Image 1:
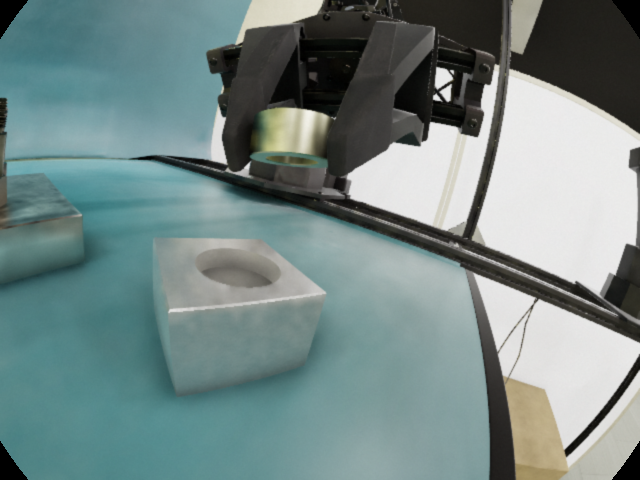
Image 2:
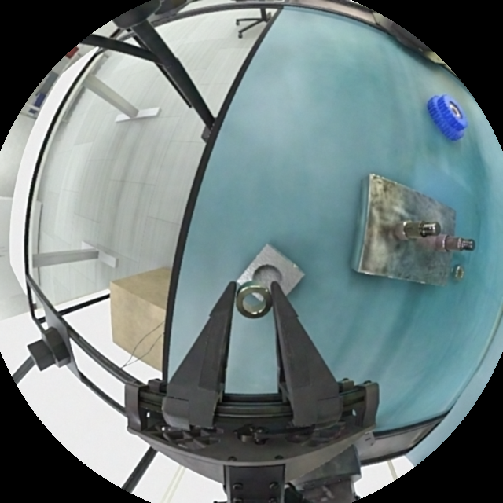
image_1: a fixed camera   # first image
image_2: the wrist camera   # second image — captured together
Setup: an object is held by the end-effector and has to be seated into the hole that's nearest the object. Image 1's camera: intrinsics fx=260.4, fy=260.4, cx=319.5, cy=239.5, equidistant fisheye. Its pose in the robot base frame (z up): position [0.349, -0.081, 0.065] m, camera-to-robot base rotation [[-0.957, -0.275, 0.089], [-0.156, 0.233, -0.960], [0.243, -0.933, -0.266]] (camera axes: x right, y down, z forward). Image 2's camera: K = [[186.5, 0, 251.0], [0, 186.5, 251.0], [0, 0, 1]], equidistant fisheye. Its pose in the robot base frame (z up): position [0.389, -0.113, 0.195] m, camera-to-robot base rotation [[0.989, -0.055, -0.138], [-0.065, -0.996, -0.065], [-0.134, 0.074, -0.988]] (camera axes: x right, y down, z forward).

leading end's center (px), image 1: (292, 161)
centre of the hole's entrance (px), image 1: (238, 265)
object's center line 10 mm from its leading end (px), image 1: (295, 128)
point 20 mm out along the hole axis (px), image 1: (248, 202)
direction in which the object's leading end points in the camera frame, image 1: [-0.10, 0.98, 0.14]
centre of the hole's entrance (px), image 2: (267, 279)
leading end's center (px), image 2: (253, 296)
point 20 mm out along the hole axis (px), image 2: (265, 284)
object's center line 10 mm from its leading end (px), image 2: (253, 302)
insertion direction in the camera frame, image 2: [0.13, -0.07, 0.99]
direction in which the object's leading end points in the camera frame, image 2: [-0.03, -0.17, 0.98]
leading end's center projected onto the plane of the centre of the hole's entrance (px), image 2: (258, 284)
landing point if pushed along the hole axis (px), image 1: (268, 268)
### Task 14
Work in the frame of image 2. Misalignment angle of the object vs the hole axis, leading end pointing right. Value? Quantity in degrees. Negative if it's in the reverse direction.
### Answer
-10
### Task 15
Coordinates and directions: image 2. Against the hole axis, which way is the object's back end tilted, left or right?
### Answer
right
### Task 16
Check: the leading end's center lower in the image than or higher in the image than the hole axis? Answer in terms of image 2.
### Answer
lower
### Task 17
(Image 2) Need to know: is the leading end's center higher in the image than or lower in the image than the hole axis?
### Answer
lower
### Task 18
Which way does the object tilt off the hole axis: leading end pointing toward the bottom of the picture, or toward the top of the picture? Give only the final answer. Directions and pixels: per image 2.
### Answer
up
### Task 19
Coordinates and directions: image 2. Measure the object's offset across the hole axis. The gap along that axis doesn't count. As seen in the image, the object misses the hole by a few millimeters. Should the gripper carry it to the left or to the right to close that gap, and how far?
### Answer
To the right, 8.2 mm
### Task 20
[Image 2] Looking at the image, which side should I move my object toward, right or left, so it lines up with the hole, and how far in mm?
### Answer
Right, 8.2 mm
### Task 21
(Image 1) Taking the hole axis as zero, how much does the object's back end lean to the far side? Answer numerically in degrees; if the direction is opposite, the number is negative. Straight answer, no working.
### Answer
9
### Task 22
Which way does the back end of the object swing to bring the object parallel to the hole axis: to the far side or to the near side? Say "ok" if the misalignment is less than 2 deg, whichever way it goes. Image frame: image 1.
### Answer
near side
